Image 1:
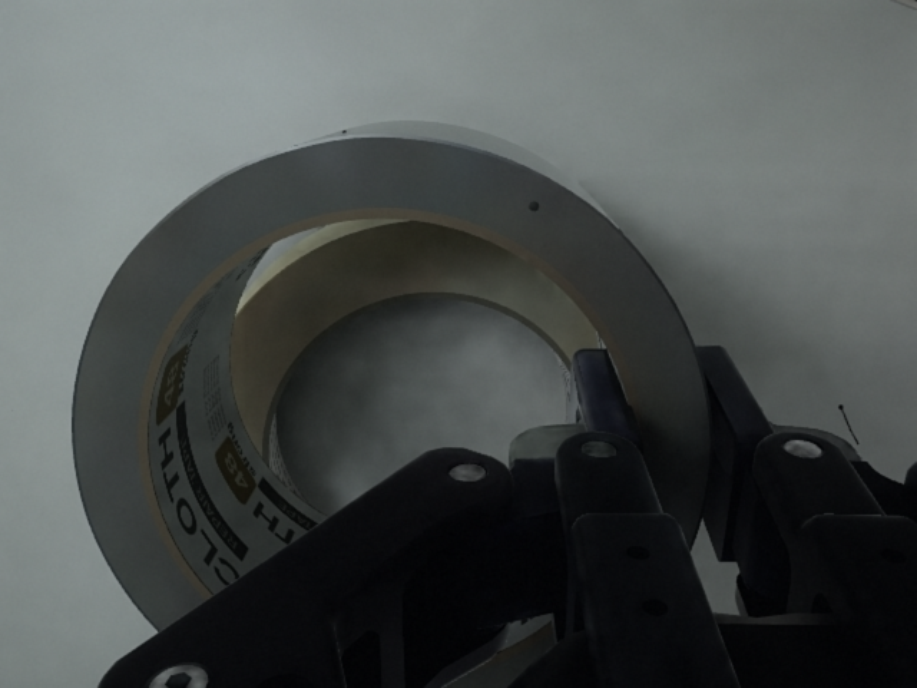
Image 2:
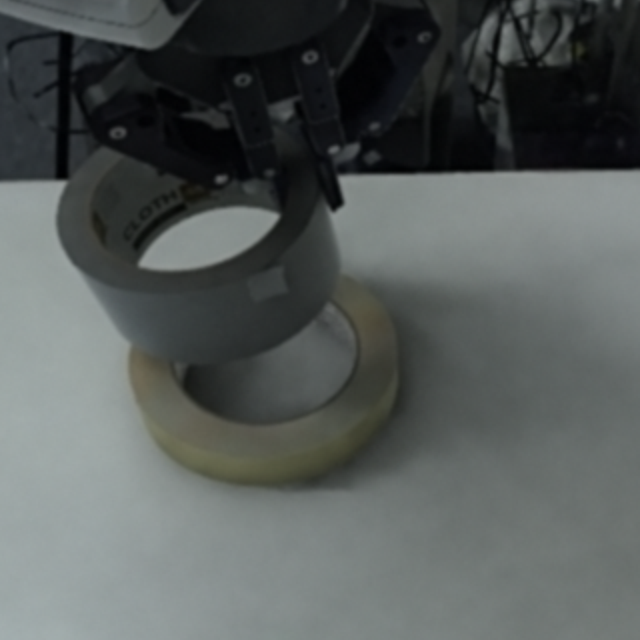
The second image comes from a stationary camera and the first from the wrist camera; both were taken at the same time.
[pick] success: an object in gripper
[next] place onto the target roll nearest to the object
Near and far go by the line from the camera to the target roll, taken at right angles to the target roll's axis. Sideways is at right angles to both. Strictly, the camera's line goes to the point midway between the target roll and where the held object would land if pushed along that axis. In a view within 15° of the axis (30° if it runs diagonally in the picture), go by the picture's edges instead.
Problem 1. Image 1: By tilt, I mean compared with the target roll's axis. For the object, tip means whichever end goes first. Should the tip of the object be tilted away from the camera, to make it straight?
No

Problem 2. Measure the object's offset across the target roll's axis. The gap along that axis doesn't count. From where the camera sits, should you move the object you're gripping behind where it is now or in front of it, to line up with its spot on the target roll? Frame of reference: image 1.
Behind

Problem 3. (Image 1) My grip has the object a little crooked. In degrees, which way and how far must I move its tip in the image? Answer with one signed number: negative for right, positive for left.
8°

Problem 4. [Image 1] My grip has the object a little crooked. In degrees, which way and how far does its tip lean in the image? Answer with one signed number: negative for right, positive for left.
-8°
